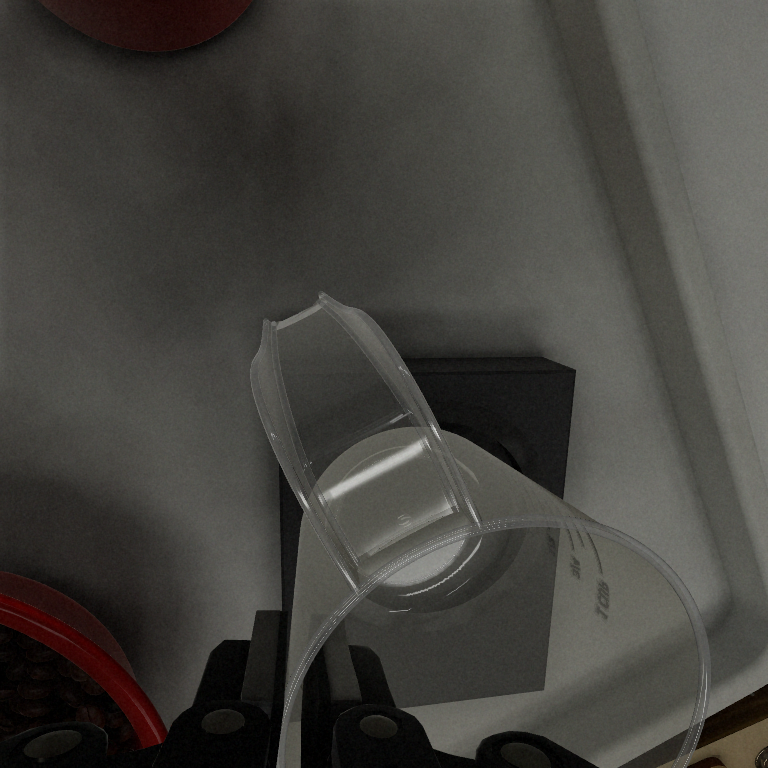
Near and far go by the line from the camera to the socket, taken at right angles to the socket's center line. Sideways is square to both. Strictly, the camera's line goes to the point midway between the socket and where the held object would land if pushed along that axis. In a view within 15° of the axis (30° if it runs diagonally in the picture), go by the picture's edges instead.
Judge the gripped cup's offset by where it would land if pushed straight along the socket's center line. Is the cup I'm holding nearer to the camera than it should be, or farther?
It's nearer than it should be.

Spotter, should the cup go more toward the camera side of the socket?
No

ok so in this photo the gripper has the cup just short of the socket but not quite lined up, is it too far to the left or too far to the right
too far to the left

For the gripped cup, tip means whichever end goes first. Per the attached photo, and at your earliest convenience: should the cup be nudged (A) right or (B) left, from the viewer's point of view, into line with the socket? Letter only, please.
A

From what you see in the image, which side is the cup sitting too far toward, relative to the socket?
The left
